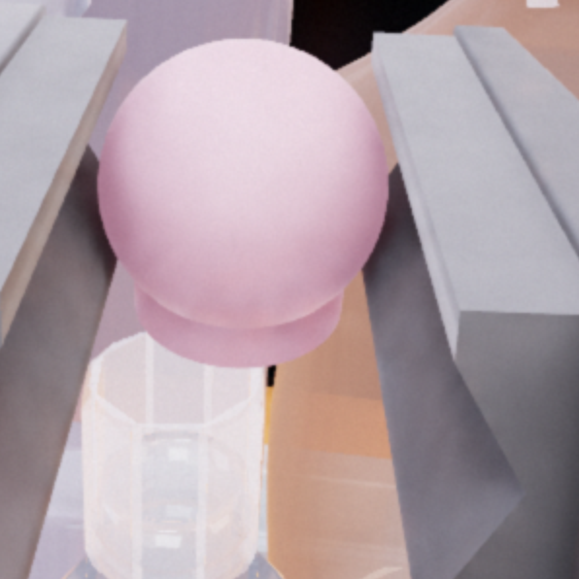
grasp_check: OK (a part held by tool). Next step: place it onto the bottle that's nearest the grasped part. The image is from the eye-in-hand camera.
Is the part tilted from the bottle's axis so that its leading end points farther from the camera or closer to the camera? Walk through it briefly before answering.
If it were straight, the part would be seen about 57° from end-on
It's seen about 52° from end-on
Its rear end leans 57 - 52 = 5° closer to the camera, so its leading end points farther from the camera
=> Farther
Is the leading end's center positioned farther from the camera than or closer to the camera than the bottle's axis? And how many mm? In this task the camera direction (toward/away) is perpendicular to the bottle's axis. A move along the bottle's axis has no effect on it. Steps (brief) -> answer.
Leading end at [238, 301], bottle at [176, 375]
Gap along the axis ≈ 10.7 mm
Pushed straight on, it lands at [234, 394]
Its miss has a component of 17.9 px closer to the camera
Scale that way ≈ 6.24 px/mm
Offset = 17.9 / 6.24 = 2.9 mm
=> 2.9 mm closer
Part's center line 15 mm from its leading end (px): [244, 164]
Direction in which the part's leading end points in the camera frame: [-0.06, 0.86, 0.51]
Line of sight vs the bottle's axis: 54 deg
